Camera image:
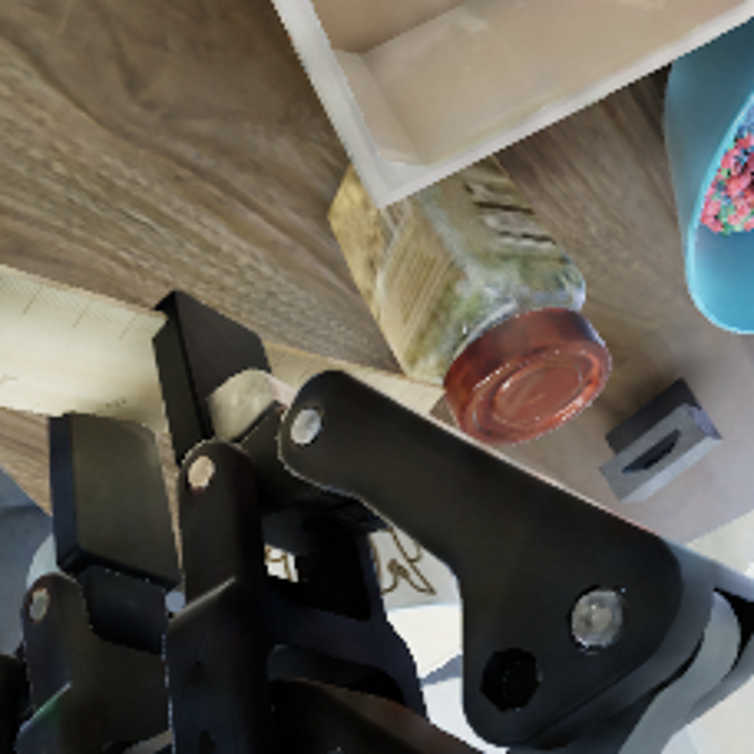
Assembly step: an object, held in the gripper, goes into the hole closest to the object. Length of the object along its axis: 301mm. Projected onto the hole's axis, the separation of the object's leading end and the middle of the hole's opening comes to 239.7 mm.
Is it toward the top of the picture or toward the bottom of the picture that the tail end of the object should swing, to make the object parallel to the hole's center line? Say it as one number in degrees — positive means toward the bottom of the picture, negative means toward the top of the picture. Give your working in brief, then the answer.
Leading end at (401, 425)
50 mm back along its center line: (285, 406)
If it were straight, that would be at (283, 406)
The difference has a component of 0.3 px toward the bottom of the picture
At about 4.67 px/mm, that's 0.3 / 4.67 = 0.1 mm
Its tail end leans asin(0.1 / 50) = 0° that way
So: 0
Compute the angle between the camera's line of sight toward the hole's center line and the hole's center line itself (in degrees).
15°
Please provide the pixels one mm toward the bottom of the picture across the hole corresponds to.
2.1
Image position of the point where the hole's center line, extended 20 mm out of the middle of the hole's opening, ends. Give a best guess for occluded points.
(642, 454)
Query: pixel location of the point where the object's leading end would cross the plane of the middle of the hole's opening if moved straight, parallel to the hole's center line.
(649, 455)
